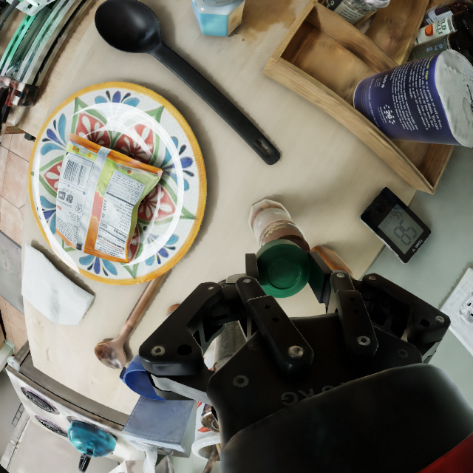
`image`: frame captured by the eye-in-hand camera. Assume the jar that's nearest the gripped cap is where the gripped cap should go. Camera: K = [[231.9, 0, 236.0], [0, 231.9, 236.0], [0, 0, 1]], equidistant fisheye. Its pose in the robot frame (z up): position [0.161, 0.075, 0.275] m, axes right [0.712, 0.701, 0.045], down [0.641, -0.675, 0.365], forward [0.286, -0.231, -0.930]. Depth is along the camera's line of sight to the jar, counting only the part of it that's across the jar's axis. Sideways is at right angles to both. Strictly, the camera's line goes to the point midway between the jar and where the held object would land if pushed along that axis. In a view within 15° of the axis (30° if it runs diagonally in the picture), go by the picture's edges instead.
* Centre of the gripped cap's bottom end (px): (279, 264)
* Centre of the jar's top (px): (288, 256)
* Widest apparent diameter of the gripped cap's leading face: 53 px
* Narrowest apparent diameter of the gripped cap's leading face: 48 px
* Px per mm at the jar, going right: 1.3
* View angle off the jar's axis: 31°
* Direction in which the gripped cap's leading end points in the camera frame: [0.01, -0.24, 0.97]
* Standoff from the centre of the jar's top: 4.0 mm
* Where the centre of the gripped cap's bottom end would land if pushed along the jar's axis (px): (278, 262)
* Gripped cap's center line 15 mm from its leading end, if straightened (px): (284, 274)
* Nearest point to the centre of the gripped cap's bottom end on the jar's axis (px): (290, 258)
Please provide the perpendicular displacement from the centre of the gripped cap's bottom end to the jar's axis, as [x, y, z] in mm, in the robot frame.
[2.5, 8.9, 0.0]
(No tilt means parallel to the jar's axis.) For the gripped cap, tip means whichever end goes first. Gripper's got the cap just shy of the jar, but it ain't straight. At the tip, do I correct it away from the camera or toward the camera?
Toward
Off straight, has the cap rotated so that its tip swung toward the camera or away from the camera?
Away from the camera
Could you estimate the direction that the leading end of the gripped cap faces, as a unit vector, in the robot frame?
[0.13, -0.05, -0.99]
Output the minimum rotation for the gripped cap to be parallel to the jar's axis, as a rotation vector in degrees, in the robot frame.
[3, 8, 0]
